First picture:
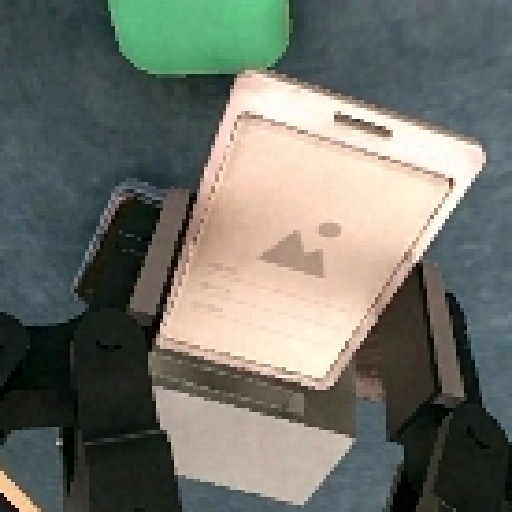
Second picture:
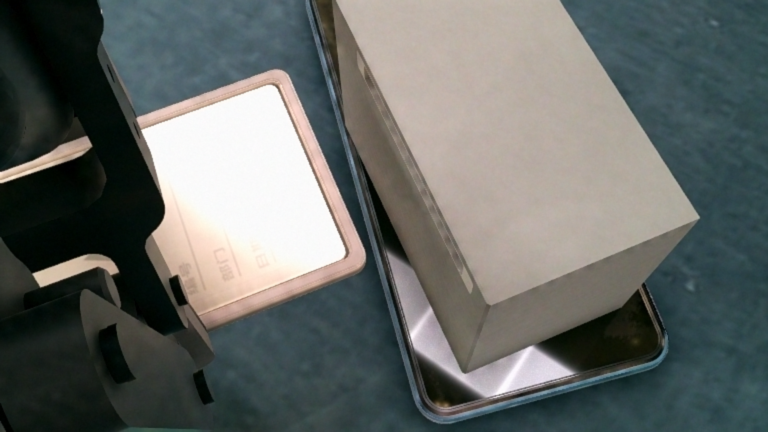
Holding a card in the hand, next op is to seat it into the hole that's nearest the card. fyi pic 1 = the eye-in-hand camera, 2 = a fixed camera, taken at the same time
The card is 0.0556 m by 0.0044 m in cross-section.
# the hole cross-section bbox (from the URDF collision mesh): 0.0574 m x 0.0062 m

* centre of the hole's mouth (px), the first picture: (205, 378)
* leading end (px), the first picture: (240, 362)
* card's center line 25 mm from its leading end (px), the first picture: (266, 310)
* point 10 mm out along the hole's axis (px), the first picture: (213, 360)
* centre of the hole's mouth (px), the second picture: (410, 165)
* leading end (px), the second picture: (325, 161)
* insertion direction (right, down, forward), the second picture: [0.92, -0.36, 0.15]
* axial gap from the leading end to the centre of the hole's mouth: 18.5 mm
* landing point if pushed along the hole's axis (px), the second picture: (399, 134)
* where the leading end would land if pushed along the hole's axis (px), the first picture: (223, 394)
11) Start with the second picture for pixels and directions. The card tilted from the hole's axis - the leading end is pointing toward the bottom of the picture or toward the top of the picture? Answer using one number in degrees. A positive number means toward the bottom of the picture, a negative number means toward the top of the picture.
0
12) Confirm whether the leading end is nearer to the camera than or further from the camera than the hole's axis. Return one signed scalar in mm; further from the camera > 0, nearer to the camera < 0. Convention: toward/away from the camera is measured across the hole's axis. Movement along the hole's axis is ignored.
-0.4
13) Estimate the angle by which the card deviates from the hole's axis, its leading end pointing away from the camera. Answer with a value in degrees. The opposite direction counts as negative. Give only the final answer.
-1
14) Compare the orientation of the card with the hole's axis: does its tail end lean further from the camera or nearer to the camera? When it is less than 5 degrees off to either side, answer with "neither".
neither
